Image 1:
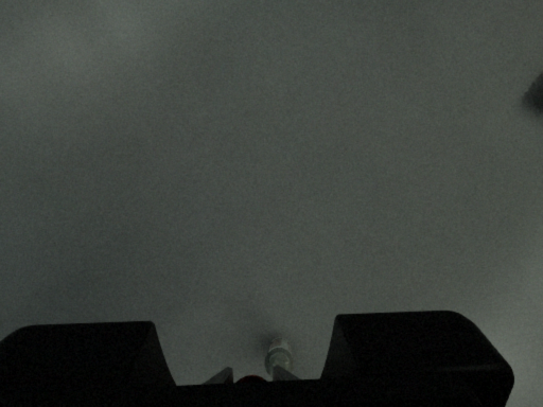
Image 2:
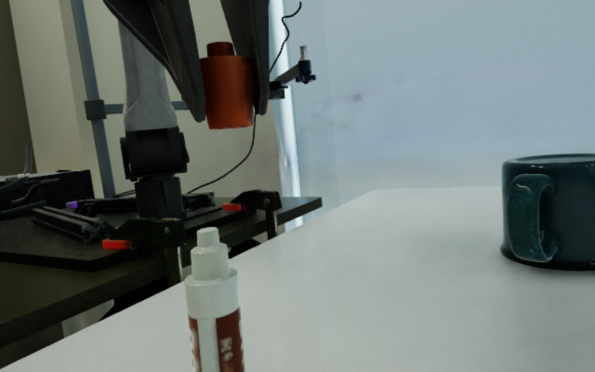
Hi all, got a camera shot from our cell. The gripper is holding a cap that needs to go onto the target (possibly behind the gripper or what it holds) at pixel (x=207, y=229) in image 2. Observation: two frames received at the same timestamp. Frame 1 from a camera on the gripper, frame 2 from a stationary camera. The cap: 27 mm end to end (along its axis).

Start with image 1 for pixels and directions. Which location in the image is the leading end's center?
(253, 392)
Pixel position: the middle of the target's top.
(279, 367)
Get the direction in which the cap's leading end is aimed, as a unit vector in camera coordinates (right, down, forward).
[0.01, 0.32, 0.95]
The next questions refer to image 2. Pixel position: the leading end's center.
(231, 128)
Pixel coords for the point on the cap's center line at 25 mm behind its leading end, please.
(224, 51)
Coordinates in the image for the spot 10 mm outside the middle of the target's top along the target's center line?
(203, 198)
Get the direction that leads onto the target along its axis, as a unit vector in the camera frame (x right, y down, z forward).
[0.09, 0.99, 0.12]
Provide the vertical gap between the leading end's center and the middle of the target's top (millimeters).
31.5 mm
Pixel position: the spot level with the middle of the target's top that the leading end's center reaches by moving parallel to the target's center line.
(241, 220)
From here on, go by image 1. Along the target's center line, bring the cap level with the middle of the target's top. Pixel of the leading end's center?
(255, 379)
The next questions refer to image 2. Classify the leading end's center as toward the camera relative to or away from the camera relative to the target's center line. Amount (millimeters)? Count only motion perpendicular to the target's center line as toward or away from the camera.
Away, 7.4 mm
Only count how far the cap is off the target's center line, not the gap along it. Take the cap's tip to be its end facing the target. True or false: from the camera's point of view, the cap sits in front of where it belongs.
False
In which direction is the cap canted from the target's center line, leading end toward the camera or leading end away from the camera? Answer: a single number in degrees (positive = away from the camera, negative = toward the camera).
0.3
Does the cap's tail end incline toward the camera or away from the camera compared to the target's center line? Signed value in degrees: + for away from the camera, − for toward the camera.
-0.3
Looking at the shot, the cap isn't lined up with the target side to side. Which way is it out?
Right
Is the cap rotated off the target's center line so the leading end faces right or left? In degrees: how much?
Left, 0.9 degrees
